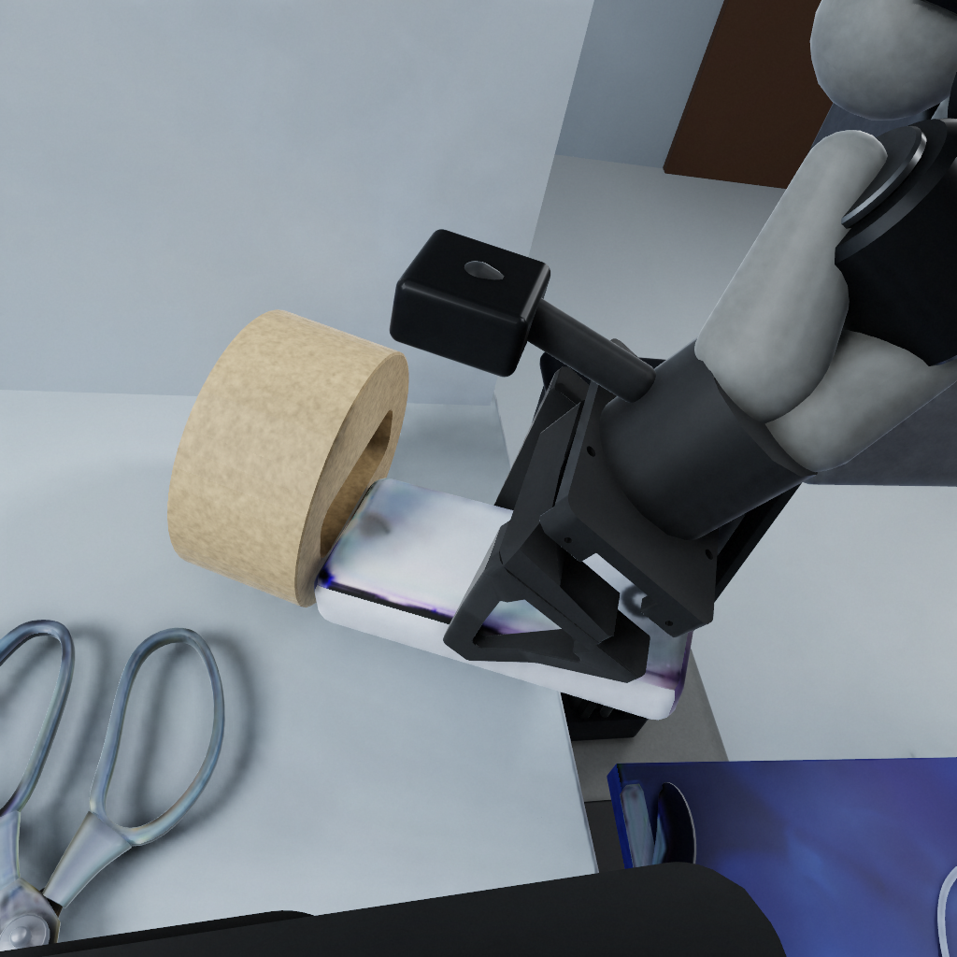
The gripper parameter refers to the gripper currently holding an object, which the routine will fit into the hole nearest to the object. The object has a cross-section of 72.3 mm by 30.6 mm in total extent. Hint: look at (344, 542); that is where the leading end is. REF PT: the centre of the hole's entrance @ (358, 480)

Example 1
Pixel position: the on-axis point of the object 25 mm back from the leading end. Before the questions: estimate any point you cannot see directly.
(396, 556)
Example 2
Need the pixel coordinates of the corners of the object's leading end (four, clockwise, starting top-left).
(371, 478), (374, 508), (315, 611), (309, 582)
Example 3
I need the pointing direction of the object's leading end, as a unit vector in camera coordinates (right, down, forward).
[-0.95, -0.24, 0.20]
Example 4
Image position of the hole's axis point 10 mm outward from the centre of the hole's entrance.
(379, 488)
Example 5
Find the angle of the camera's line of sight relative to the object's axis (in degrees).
70
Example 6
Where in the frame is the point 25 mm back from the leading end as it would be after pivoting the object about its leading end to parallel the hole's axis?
(395, 562)
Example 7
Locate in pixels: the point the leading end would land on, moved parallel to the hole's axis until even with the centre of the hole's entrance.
(340, 540)
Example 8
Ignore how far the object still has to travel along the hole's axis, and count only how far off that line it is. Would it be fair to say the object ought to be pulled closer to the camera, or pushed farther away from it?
pulled
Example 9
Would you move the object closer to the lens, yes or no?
Yes
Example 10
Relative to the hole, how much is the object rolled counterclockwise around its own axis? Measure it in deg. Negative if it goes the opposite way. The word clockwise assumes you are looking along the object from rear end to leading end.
-1
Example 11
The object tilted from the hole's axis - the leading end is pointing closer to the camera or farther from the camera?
Farther
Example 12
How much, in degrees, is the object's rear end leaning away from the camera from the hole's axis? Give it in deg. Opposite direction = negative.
-7
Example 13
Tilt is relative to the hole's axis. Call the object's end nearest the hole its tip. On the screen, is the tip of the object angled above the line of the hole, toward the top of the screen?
No
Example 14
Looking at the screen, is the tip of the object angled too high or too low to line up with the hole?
Too low
